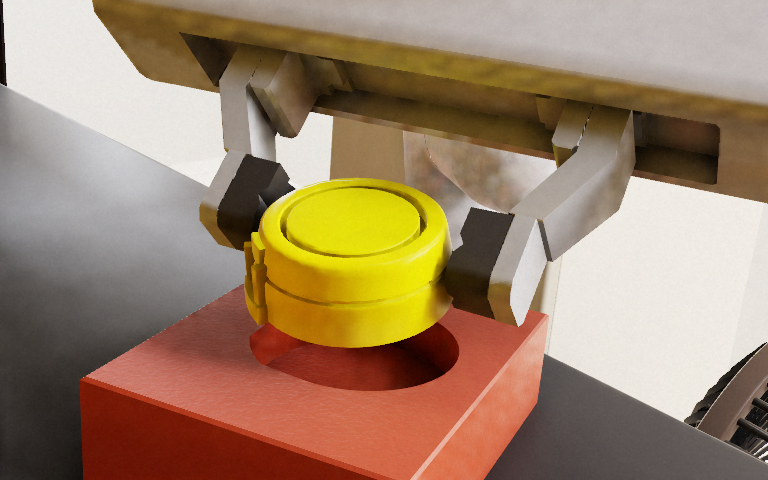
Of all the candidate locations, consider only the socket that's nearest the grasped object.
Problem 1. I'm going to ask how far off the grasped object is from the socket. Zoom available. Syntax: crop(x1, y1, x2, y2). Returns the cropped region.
crop(140, 80, 540, 480)
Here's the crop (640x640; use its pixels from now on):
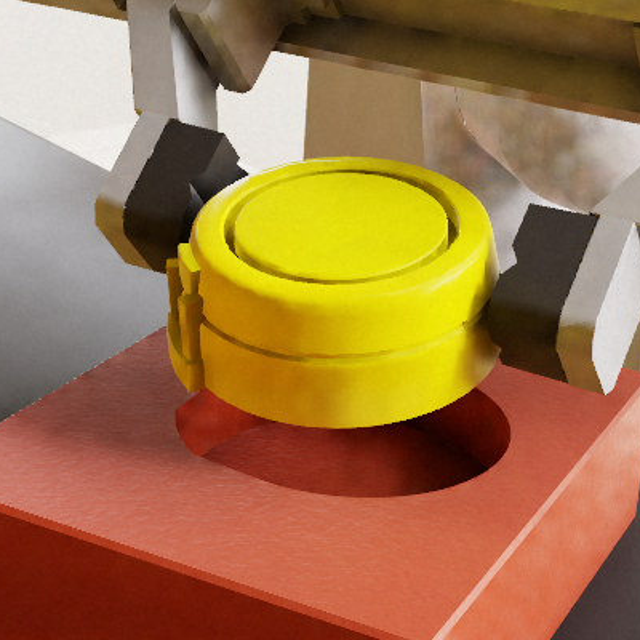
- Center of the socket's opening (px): (343, 419)
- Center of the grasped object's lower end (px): (336, 337)
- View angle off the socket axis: 63.7 deg
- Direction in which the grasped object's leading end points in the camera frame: [0.01, 0.86, 0.51]
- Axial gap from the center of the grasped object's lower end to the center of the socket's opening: 12.0 mm
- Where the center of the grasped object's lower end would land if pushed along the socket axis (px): (331, 415)

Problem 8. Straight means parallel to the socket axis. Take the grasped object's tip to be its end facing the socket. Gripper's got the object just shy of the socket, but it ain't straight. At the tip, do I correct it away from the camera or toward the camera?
Toward

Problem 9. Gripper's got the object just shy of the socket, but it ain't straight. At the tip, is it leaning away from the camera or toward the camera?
Away

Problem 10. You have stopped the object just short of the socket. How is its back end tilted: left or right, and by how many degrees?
Left, 4.8°

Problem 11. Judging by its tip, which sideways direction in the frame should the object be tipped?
Left

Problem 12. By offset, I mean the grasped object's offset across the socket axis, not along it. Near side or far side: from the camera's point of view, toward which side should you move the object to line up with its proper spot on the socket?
Near side

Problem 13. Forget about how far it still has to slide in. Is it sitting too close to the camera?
No
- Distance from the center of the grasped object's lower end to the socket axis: 2.1 mm
